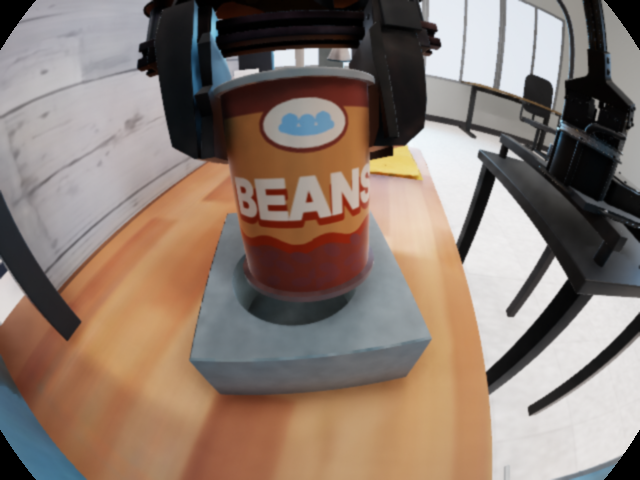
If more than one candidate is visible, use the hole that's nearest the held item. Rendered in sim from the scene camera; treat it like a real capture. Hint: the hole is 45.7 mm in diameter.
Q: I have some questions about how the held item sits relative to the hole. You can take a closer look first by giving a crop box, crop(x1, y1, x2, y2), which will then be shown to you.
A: crop(150, 60, 540, 450)
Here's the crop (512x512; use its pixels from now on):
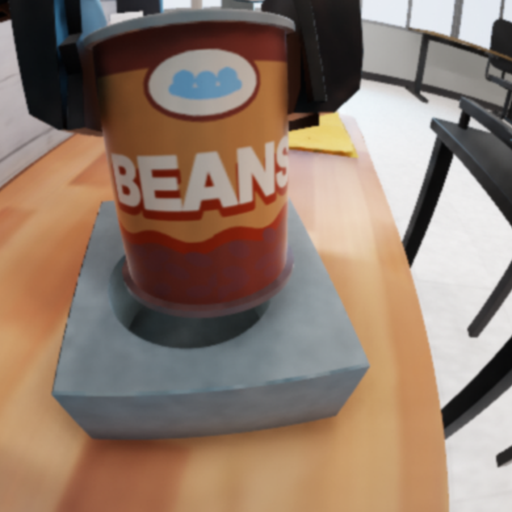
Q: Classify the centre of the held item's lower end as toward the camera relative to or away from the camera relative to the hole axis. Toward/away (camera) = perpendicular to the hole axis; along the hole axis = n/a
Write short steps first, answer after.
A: Bottom at x=207, y=261, hole at x=190, y=278
Gap along the axis ≈ 4.9 mm
Pushed straight in, it lands at x=208, y=275
Its miss has a component of 2.2 px away from the camera
Scale that way ≈ 2.55 px/mm
Offset = 2.2 / 2.55 = 0.9 mm
Final answer: away
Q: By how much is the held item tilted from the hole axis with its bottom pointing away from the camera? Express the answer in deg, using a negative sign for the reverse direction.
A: -11
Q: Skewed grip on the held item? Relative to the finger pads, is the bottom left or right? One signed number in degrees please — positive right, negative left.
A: 0
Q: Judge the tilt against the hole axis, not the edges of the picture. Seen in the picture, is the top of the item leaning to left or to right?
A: left
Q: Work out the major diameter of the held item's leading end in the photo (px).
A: 169
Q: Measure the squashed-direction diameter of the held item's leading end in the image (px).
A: 91
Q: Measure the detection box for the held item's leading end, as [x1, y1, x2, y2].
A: [124, 225, 292, 317]
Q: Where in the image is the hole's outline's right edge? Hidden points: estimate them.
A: x=272, y=272
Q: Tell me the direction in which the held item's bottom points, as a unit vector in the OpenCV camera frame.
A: [0.06, 0.89, 0.46]
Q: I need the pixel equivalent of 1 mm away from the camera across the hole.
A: 2.6
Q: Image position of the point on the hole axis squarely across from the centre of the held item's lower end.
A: x=188, y=265
